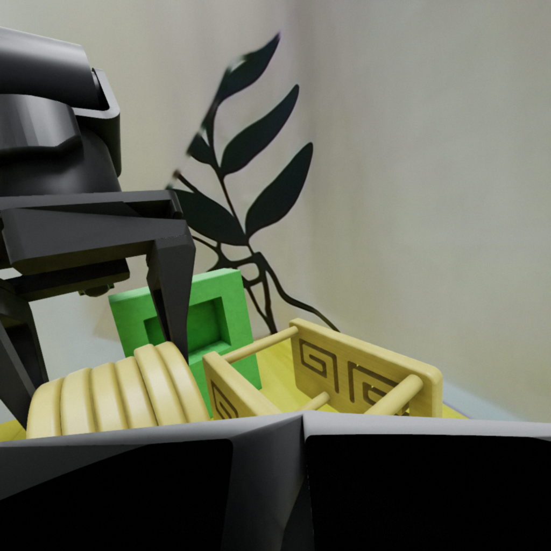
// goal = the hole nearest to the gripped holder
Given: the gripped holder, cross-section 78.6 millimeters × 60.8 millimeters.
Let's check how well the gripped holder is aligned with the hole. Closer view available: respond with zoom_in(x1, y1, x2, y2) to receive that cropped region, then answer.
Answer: zoom_in(70, 200, 370, 500)
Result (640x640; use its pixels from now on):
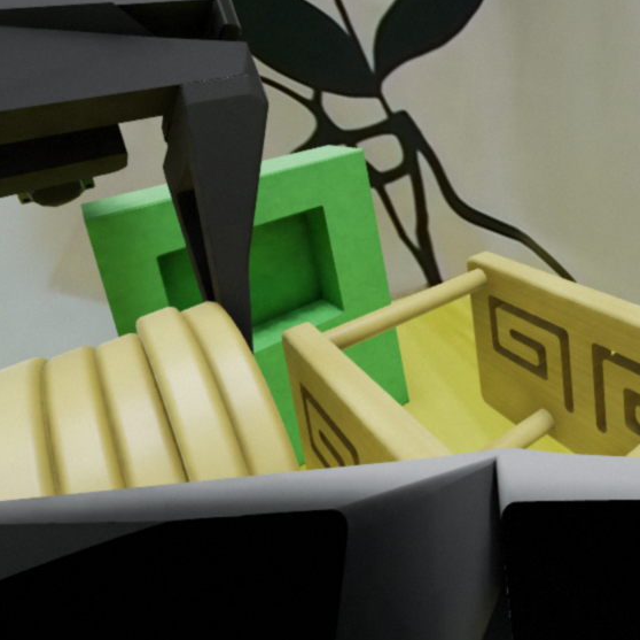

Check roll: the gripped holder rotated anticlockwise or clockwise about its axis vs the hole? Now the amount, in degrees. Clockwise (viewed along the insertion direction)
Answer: 2 degrees clockwise

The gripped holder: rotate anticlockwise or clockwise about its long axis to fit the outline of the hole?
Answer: Anticlockwise

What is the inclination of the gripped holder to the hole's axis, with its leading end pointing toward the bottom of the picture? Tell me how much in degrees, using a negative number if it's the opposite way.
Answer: -1

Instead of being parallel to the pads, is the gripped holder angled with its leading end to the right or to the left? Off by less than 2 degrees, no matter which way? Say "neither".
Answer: Left
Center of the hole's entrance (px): [260, 287]
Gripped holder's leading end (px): [404, 364]
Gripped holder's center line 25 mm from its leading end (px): [446, 397]
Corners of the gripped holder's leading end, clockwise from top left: [278, 330], [482, 250], [496, 389], [310, 500]
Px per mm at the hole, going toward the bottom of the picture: 2.0
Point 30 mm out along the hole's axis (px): [281, 305]
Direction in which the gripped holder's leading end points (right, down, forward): [-0.58, -0.09, 0.81]
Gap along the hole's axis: 105 mm
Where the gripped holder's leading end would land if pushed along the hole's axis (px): [295, 285]
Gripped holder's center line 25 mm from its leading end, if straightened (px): [447, 395]
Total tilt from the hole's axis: 1 degree
